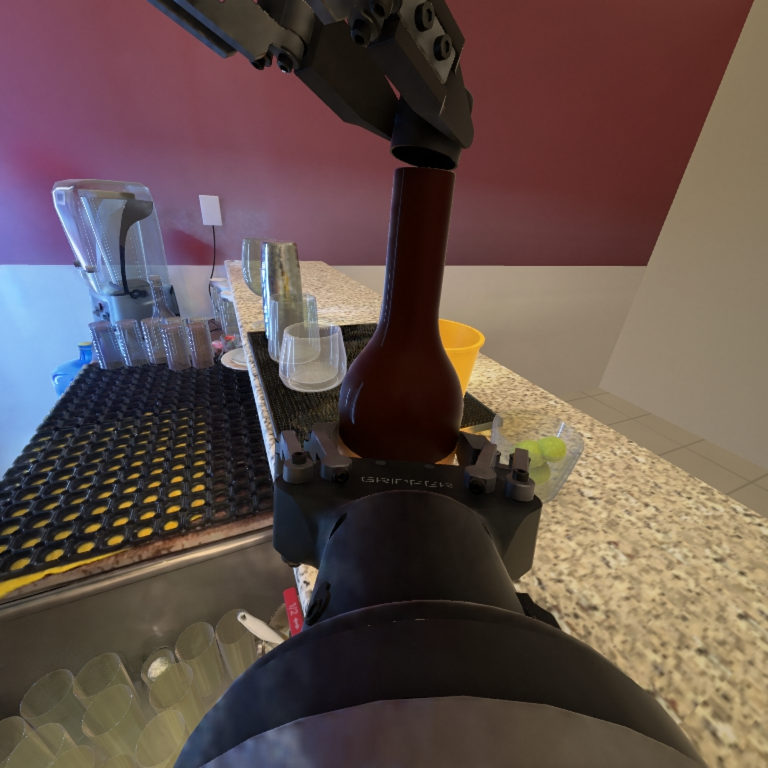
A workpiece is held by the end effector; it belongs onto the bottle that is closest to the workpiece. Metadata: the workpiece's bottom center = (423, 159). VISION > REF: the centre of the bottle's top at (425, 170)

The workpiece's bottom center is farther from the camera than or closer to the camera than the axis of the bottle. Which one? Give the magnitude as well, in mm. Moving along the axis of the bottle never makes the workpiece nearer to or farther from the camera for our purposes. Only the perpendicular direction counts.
Hard to tell from this view: probably between 4.0 mm closer and 14.0 mm farther. I'd look again from closer, or from another side.

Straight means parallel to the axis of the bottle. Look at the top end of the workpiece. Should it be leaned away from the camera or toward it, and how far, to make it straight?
Toward the camera, 8 degrees

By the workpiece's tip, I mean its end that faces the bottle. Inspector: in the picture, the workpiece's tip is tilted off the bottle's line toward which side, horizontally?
Left
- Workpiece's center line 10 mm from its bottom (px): (429, 132)
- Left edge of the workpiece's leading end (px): (389, 151)
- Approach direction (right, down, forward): [-0.07, 0.89, 0.46]
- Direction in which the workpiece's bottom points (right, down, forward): [-0.21, 0.92, 0.33]
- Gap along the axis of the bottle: 4.2 mm
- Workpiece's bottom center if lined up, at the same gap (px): (426, 159)
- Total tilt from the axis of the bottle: 11 degrees
